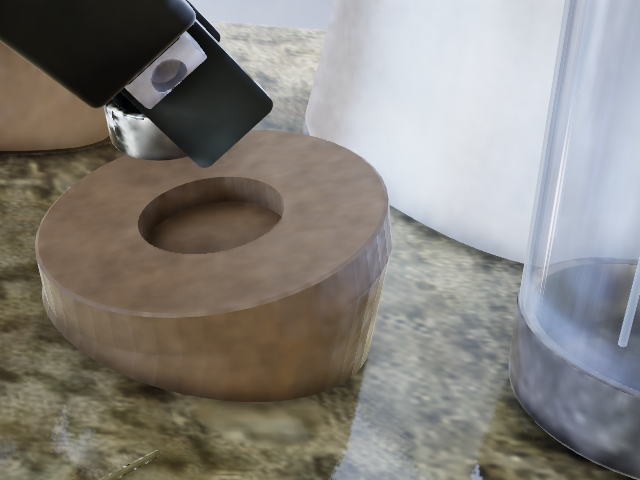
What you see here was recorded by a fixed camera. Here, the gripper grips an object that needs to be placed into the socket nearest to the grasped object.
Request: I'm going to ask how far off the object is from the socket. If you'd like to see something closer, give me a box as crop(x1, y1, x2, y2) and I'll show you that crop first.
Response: crop(20, 0, 360, 340)
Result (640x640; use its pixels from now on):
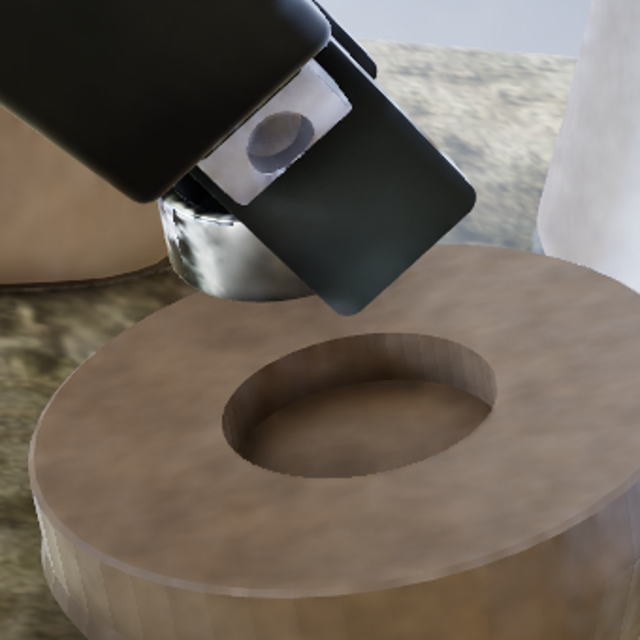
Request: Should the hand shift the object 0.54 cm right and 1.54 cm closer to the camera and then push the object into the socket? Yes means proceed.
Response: No. Tilt the object's rear end 6 degrees farther from the camera, pivoting on its leading end. Then make that move, and slide it straight in.
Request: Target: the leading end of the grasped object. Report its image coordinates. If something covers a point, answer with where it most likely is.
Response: (284, 237)
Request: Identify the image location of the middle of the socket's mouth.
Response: (359, 403)
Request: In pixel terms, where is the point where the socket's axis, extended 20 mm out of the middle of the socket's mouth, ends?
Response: (334, 256)
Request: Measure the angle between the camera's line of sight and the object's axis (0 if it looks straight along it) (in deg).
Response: 57 degrees
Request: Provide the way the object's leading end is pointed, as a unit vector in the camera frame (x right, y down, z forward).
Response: [0.10, 0.79, 0.60]
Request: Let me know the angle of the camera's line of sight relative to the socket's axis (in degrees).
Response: 60 degrees
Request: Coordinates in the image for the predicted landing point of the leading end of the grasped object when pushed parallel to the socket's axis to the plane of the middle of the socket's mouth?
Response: (304, 349)
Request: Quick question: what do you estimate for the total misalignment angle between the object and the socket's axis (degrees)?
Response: 6 degrees
